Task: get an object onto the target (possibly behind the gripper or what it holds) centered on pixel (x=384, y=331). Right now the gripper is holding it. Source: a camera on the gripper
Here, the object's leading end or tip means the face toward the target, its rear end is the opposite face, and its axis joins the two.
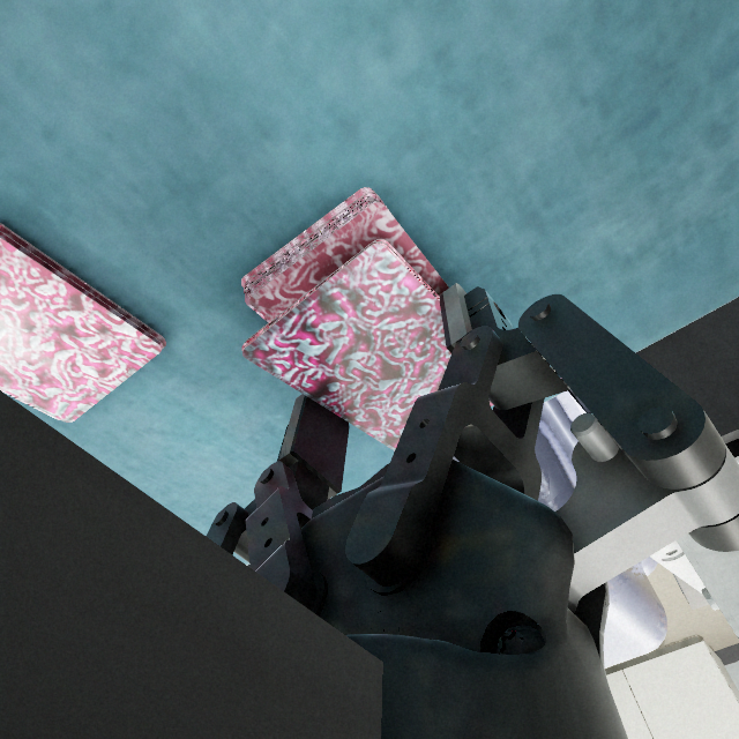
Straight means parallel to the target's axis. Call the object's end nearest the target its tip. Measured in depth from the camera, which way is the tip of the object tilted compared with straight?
Toward the camera
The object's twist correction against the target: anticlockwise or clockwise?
The twist correction is clockwise.
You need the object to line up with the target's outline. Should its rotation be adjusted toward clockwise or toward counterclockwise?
It should be adjusted toward clockwise.
